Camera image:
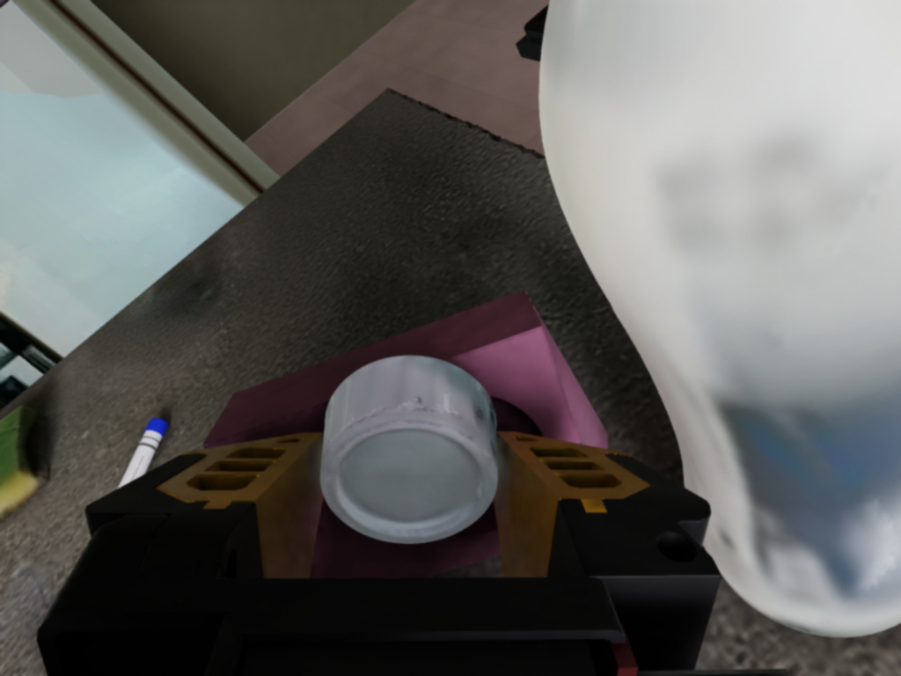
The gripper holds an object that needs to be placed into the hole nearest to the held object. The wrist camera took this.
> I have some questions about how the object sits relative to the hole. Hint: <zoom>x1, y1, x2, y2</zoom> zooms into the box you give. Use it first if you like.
<zoom>180, 116, 740, 676</zoom>
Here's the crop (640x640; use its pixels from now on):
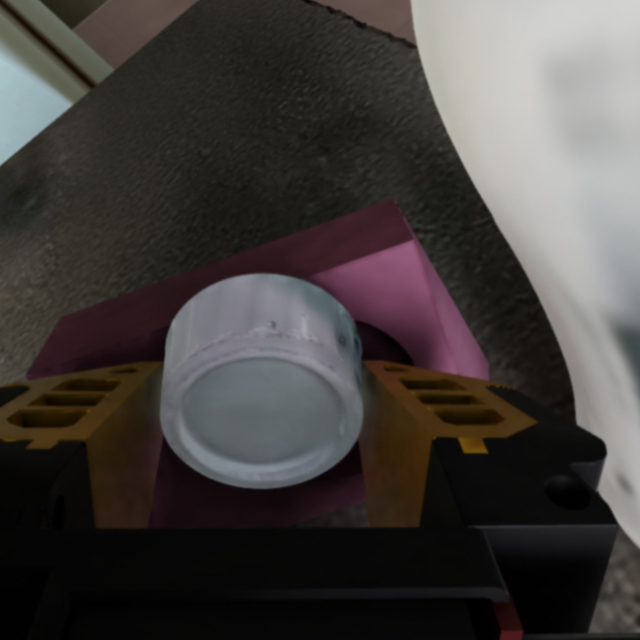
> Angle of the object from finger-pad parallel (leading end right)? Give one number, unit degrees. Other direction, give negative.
1
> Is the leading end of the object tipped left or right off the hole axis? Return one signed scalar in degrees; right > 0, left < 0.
1
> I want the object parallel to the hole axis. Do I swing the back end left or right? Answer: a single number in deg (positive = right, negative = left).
1
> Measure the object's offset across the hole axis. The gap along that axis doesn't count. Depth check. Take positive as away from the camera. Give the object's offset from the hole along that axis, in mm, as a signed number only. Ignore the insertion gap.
-19.5
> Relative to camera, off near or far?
Near
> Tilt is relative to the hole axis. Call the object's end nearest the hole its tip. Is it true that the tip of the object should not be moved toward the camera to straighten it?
Yes
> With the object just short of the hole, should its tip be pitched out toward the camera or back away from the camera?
Back away from the camera
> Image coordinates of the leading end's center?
[264, 353]
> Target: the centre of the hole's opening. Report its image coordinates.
[324, 402]
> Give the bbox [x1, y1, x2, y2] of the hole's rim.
[227, 317, 421, 479]
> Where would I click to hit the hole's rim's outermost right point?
[421, 398]
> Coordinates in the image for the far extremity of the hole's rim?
[326, 480]
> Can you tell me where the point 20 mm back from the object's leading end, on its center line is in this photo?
[262, 413]
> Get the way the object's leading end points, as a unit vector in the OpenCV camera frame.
[-0.03, -0.53, 0.85]
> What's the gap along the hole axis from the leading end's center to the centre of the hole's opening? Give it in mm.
6.8 mm
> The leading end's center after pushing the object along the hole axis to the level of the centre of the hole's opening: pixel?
[264, 338]
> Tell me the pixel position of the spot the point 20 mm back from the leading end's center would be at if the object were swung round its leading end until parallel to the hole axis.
[262, 402]
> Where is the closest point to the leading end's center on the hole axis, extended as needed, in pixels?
[326, 418]
